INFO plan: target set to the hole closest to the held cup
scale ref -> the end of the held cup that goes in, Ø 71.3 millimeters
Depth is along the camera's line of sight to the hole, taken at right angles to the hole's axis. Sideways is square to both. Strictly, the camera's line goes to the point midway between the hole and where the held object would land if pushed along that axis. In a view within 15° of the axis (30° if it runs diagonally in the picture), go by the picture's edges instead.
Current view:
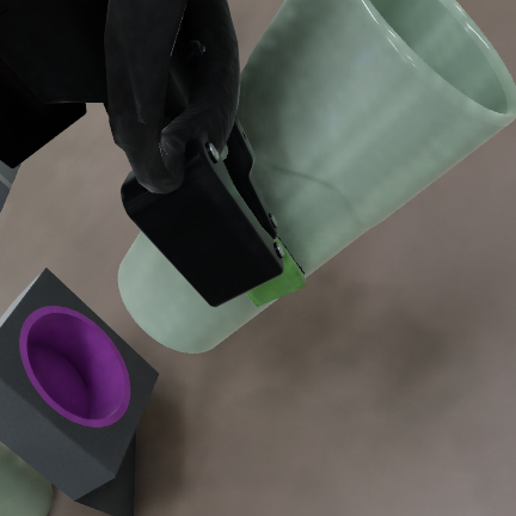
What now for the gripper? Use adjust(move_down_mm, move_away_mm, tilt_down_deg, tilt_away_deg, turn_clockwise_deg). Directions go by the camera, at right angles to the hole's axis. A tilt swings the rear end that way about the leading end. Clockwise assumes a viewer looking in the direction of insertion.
adjust(-4.5, -4.6, 7, 7, 0)

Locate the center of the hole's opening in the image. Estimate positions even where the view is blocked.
[78, 365]

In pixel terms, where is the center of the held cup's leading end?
[170, 301]

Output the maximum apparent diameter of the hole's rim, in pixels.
121 px

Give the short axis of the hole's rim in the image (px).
79 px

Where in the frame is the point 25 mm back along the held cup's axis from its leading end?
[198, 271]

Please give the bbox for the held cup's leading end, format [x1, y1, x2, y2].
[116, 250, 220, 354]

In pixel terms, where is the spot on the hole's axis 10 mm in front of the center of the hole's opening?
[88, 357]

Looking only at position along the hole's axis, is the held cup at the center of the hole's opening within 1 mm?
No

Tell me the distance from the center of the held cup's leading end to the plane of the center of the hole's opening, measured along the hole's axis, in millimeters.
75 mm

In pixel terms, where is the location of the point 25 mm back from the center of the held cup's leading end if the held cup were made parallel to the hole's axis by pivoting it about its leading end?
[204, 274]

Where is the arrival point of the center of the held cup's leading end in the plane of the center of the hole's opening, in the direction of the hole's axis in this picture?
[86, 367]
